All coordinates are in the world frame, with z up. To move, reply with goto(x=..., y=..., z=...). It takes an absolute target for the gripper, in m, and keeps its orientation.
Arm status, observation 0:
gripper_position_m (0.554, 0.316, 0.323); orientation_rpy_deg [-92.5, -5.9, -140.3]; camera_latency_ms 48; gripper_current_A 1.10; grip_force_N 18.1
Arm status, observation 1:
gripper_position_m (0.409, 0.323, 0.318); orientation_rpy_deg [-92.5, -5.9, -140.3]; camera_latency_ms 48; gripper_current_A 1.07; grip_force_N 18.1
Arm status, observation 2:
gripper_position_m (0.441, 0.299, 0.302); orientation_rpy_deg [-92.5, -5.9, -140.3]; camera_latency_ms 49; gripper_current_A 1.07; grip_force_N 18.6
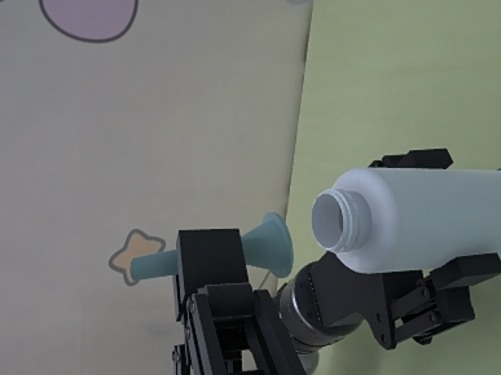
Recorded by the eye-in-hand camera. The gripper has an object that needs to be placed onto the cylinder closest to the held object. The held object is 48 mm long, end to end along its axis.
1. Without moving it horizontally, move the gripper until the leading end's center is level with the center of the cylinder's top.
goto(x=0.441, y=0.299, z=0.272)

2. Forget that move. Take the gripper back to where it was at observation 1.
goto(x=0.409, y=0.323, z=0.318)

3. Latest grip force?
18.6 N
